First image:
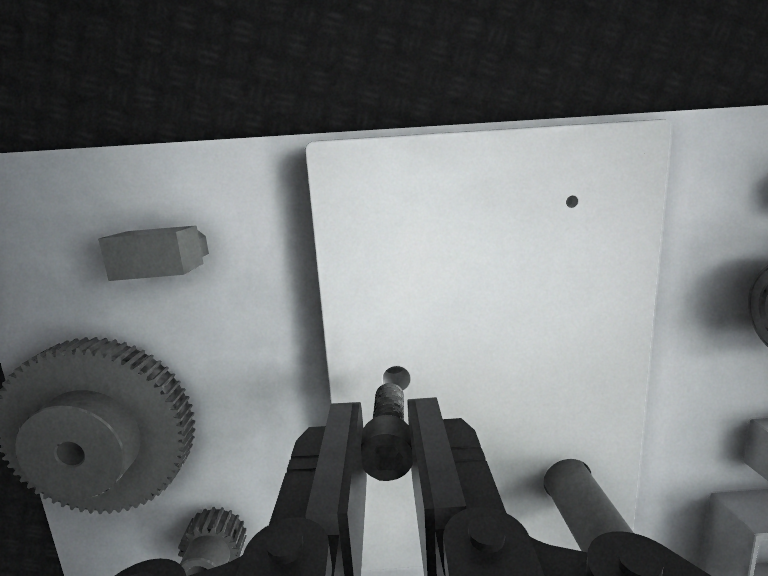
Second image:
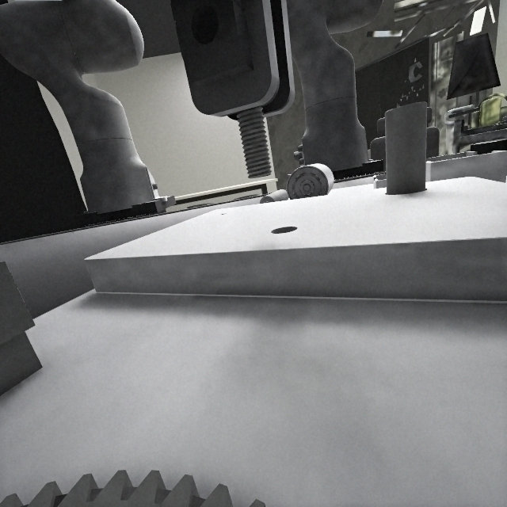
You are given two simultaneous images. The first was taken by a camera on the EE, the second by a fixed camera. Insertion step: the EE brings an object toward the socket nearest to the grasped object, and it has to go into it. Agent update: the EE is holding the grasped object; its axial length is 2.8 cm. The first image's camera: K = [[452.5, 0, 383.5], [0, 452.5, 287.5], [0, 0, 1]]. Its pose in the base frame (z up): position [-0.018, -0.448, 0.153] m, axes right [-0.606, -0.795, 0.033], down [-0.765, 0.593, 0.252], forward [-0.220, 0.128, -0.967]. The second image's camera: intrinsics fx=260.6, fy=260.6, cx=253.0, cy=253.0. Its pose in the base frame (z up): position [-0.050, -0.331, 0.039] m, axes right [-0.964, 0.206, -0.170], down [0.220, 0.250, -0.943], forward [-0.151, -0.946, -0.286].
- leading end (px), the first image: (389, 395)
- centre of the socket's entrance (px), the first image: (396, 379)
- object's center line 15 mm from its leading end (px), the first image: (387, 425)
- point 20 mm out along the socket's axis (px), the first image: (400, 411)
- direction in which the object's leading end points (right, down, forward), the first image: [0.04, -0.27, 0.96]
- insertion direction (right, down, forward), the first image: [-0.03, -0.25, 0.97]
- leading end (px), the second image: (260, 176)
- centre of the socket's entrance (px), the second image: (283, 229)
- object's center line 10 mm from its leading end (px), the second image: (254, 142)
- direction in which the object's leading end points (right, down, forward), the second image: [0.18, 0.92, 0.36]
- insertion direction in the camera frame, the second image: [0.17, 0.94, 0.29]
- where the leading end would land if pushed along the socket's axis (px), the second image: (269, 232)
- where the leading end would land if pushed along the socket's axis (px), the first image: (386, 367)
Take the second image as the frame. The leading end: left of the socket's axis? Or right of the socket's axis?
left
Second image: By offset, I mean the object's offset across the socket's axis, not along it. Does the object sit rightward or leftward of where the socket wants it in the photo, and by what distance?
Leftward, 5.0 mm
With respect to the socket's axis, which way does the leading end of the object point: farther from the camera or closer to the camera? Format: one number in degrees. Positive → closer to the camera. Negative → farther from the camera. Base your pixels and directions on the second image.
-4
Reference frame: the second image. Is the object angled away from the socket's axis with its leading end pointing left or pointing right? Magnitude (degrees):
0°
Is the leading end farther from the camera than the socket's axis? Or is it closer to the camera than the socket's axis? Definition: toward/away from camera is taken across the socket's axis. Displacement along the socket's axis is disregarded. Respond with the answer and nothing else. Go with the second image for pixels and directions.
closer
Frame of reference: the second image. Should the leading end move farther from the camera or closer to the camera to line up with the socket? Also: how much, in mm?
1.2 mm farther
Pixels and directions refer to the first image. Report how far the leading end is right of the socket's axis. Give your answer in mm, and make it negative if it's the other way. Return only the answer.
-2.5
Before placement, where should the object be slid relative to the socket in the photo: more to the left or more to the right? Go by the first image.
It should be slid more to the right.
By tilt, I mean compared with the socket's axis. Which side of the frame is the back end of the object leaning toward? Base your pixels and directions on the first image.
Left
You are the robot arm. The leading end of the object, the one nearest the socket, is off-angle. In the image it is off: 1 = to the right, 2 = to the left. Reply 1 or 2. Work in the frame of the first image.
1
